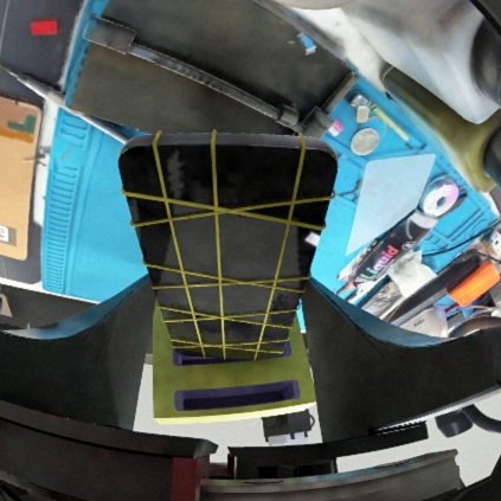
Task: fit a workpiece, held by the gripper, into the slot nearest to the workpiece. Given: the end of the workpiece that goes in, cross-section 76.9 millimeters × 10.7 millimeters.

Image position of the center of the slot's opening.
(233, 352)
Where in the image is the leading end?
(228, 353)
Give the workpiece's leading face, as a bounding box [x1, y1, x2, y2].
[185, 347, 271, 360]
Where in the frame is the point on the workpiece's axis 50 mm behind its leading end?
(228, 320)
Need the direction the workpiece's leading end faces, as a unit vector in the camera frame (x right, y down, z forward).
[0.01, 0.68, 0.73]
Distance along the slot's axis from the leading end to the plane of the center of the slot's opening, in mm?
Hard to tell from this far: about 0 to 23 mm. A closer look would settle it.
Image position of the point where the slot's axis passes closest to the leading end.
(233, 351)
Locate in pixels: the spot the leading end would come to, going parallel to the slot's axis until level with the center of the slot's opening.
(228, 355)
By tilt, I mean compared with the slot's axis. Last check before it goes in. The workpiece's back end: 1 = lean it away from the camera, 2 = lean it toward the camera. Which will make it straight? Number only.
2
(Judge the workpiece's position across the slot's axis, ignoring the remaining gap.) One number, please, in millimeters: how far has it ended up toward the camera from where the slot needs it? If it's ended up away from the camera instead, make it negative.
+3 mm
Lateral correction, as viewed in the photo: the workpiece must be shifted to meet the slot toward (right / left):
Right
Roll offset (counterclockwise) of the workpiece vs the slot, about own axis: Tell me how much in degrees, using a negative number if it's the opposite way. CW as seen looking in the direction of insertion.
-9
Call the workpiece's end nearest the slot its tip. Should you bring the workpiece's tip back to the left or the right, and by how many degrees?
The left, 5°
